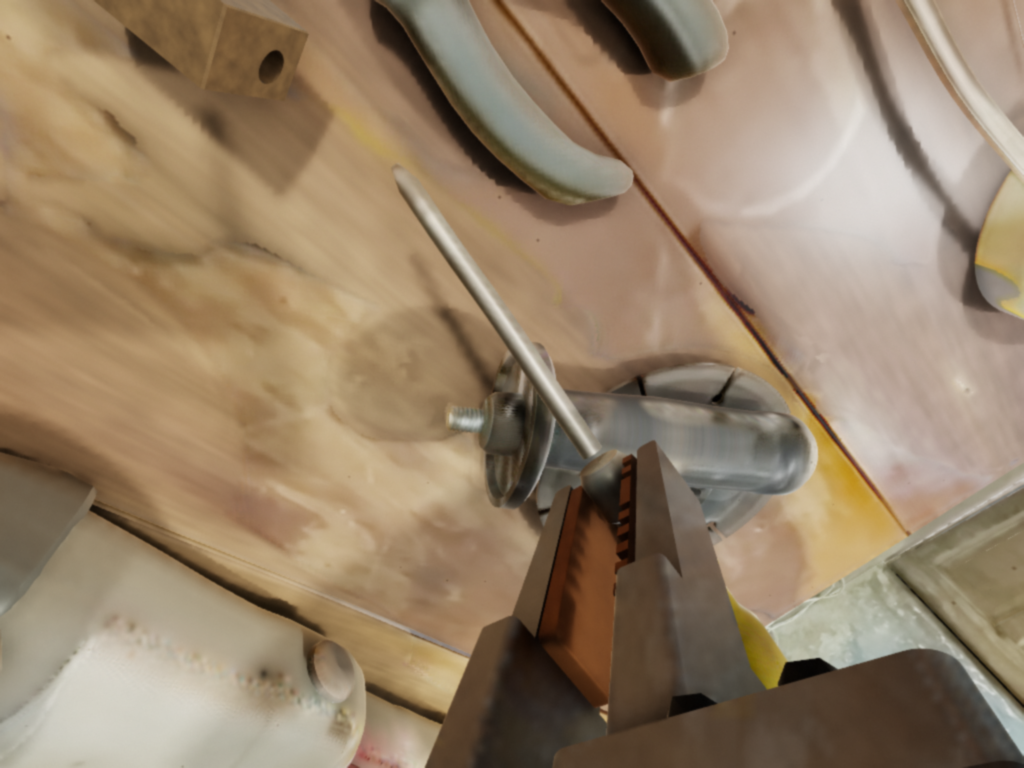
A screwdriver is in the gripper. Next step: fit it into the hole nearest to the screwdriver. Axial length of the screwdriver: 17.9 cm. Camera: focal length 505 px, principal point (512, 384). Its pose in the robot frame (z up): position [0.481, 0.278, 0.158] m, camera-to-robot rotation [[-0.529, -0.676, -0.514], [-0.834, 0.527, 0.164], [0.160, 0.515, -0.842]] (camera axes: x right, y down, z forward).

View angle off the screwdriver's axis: 64°
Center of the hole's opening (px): (271, 67)
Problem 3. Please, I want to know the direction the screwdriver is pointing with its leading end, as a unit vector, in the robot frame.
[0.86, 0.03, -0.51]
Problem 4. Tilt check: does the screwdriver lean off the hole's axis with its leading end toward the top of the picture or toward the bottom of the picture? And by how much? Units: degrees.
Up, 16°
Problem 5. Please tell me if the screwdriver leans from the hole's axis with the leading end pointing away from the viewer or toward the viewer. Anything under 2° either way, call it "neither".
Away
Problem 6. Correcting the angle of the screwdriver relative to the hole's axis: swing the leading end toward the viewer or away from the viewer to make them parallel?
Toward
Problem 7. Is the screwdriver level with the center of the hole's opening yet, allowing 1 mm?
No
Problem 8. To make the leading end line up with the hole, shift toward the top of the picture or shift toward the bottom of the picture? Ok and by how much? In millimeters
Down, 0.5 mm
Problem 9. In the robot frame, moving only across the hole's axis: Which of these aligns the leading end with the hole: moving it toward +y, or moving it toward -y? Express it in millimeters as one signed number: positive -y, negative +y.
-0.5
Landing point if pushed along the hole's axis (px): (266, 60)
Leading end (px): (394, 165)
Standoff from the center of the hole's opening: 32.9 mm
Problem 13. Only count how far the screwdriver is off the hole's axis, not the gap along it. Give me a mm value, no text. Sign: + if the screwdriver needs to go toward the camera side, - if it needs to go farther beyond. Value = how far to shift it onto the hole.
-2.1
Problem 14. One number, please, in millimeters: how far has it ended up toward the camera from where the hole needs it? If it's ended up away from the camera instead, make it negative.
+2.1 mm
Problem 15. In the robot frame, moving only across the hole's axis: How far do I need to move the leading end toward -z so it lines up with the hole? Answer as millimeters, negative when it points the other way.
1.8
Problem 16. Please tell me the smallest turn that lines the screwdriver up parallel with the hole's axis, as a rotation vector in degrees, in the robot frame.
[8, -4, 14]
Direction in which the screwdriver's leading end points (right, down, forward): [-0.56, -0.83, 0.00]
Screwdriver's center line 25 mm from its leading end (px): (463, 268)
